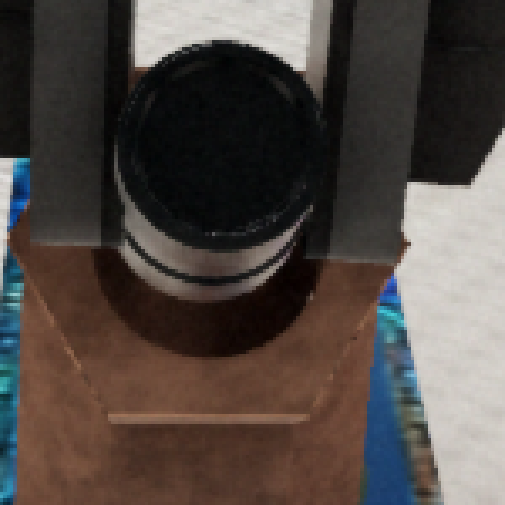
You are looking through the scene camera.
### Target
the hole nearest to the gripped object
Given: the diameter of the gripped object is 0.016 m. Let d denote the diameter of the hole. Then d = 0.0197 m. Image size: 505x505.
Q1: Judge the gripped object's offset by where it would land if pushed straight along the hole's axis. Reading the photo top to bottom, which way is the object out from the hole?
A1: Toward the top
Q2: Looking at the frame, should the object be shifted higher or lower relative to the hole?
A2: Lower
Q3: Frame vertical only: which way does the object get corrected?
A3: Toward the bottom
